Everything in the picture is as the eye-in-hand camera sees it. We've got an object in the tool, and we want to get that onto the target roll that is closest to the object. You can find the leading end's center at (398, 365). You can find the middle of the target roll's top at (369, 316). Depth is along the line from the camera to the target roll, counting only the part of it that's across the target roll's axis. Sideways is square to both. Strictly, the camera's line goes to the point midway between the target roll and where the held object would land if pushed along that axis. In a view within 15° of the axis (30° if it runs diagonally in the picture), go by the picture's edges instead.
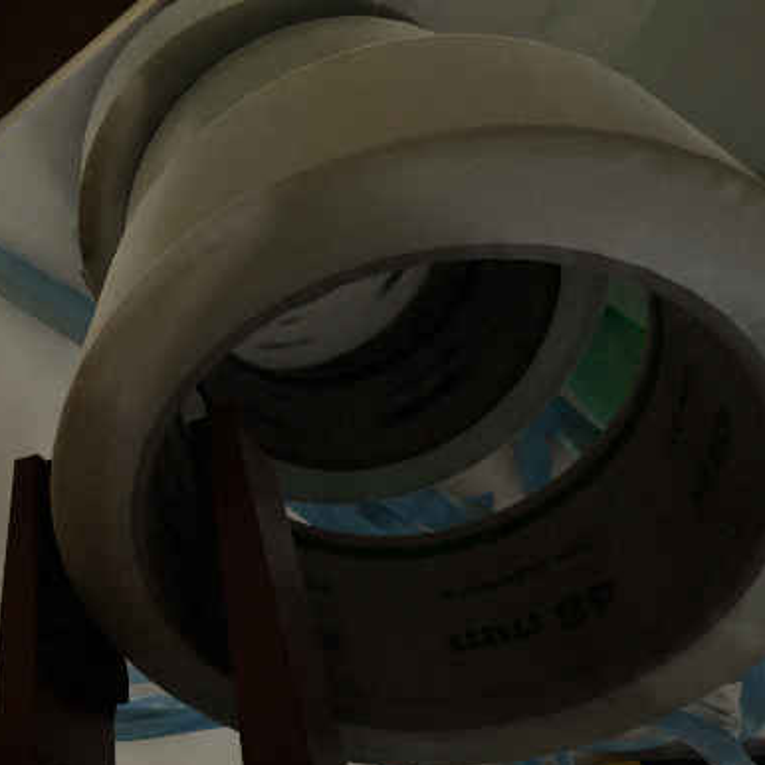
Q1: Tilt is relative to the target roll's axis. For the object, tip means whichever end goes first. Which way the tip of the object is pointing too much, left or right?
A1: It points too much to the right.

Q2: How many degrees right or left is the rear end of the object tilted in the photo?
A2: 8.5° left.

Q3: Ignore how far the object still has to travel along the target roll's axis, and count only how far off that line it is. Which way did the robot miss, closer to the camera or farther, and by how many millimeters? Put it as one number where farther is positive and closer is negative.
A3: -9.1 mm

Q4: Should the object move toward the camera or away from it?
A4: away
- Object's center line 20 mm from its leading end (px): (413, 429)
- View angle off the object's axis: 31.5°
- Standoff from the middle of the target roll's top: 36.5 mm
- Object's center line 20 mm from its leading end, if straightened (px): (433, 425)
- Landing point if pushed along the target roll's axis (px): (350, 284)
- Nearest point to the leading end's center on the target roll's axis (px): (418, 402)
